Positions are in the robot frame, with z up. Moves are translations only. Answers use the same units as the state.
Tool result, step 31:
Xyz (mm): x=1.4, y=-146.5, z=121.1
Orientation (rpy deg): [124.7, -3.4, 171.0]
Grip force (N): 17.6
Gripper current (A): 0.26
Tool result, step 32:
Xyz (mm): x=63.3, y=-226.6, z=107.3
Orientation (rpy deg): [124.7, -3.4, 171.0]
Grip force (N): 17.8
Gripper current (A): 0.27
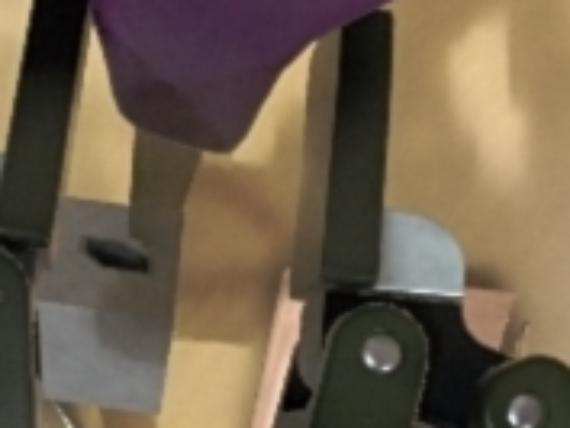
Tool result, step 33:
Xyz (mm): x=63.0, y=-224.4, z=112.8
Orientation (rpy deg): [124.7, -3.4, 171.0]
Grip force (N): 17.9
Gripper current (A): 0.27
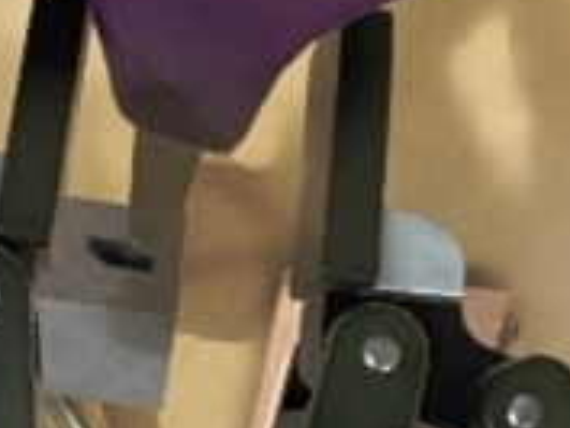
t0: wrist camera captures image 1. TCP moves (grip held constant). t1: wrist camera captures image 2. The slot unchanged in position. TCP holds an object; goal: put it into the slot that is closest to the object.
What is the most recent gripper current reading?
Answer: 0.27 A

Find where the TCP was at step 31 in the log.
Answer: x=1.4, y=-146.5, z=121.1

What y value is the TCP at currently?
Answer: -224.4
